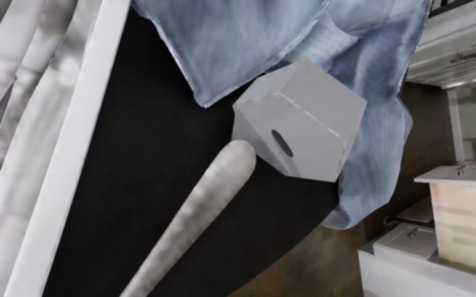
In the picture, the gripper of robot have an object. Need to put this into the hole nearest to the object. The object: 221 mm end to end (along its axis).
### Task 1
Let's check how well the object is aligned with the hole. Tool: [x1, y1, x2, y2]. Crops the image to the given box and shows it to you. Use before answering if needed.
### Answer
[70, 27, 340, 297]
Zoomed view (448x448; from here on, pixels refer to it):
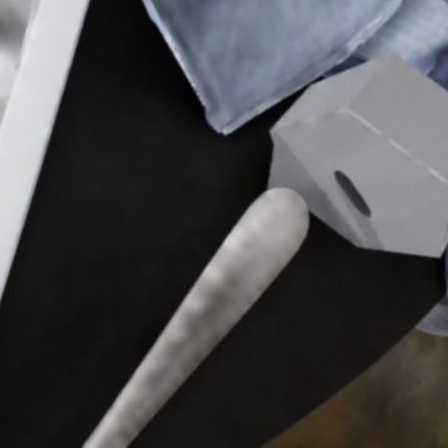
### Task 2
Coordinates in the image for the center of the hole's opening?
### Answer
(353, 194)
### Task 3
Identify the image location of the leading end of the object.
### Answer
(300, 196)
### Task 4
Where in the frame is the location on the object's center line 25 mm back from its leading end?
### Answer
(248, 263)
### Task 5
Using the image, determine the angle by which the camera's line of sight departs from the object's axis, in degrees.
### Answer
70
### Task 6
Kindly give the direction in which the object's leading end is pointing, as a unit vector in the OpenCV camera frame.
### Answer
[0.59, -0.75, 0.29]
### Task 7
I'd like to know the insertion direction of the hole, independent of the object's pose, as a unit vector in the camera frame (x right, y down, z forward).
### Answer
[0.56, -0.72, 0.41]
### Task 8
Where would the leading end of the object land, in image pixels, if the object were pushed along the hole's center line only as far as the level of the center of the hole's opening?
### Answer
(326, 161)
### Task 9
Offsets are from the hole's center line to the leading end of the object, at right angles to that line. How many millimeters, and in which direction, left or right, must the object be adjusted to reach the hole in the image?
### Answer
13.2 mm, right
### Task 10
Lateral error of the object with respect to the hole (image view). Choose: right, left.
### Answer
Left
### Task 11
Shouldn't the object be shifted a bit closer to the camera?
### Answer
No
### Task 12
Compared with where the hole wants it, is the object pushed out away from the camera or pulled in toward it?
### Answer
Pulled in
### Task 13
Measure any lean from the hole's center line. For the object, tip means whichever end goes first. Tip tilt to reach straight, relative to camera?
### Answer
7° away from the camera.
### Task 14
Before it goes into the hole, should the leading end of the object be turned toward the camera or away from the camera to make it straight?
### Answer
away
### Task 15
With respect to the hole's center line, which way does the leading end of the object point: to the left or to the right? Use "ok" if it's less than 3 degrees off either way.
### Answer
ok
